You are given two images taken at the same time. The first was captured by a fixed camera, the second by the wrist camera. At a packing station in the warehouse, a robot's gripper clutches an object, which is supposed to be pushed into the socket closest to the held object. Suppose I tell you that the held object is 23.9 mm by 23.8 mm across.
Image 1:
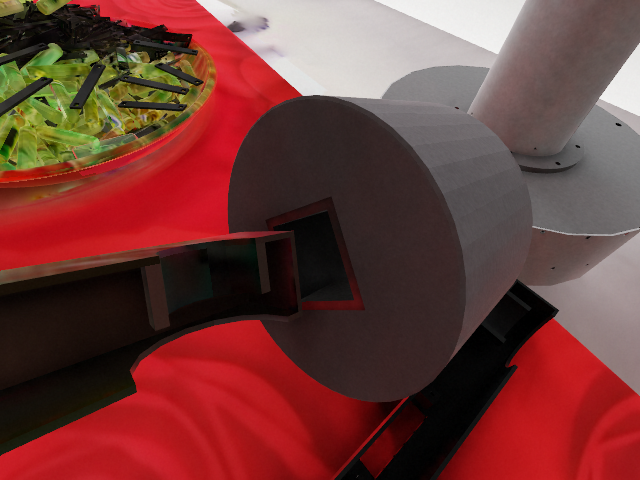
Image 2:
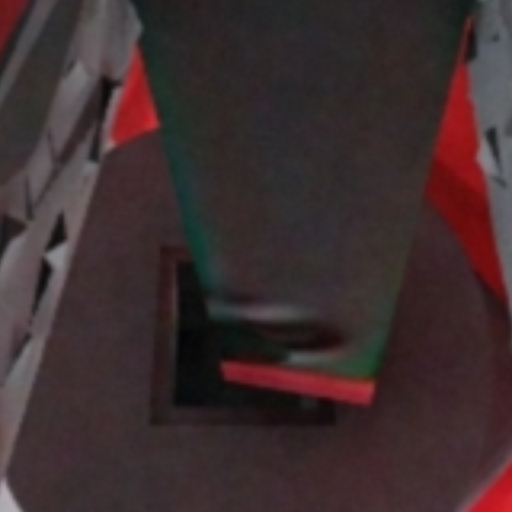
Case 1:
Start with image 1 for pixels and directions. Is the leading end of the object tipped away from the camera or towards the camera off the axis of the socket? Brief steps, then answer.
If it were straight, the object would be seen about 57° from end-on
It's seen about 52° from end-on
Its rear end leans 57 - 52 = 5° towards the camera, so its leading end points away from the camera
=> Away
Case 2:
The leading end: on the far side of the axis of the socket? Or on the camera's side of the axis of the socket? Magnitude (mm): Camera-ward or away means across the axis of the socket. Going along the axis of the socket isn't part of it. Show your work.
Image 1: leading end at (270, 270), socket at (310, 260)
Image 2: leading end at (308, 317), socket at (243, 331)
Let g be the gap along the axis, d the offset away from image 1's camera, and s the offset downward in image 1
s ≈ -1.6 mm
In image 1 it looks 12.1 mm out along the axis: 0.77 g + 0.64 d + 0.01 s = 12.1
In image 2 it looks 10.6 mm across the axis (right is positive): 0.97 d - 0.23 s = 10.6
Solving: g = 7.0 mm, d = 10.5 mm
=> Far side, 10.5 mm
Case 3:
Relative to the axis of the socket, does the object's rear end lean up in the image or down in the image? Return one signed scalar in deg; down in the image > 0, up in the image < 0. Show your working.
Leading end at (270, 270)
50 mm back along its center line: (64, 330)
If it were straight, that would be at (68, 352)
The difference has a component of 21.7 px up in the image
At about 5.23 px/mm, that's 21.7 / 5.23 = 4.1 mm
Its rear end leans asin(4.1 / 50) = 5° that way, so its leading end points down in the image
=> -5
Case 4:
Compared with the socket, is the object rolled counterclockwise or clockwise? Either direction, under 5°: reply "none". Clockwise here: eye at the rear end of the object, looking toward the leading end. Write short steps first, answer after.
Across its leading end, its midline runs from (265, 231) to (274, 309)
Matched to the socket, that would run from (261, 232) to (279, 309)
So it's rolled about 10° clockwise
=> Clockwise
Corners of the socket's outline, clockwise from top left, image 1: (272, 226), (327, 209), (354, 300), (296, 301)
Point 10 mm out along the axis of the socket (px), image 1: (283, 271)
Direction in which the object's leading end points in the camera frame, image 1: [0.66, -0.15, 0.74]
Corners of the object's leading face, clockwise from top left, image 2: (251, 238), (385, 259), (369, 404), (225, 379)
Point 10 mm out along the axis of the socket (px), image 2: (246, 309)
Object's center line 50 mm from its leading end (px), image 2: (310, 212)
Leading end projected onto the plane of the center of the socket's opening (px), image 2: (304, 332)
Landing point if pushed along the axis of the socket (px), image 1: (288, 263)
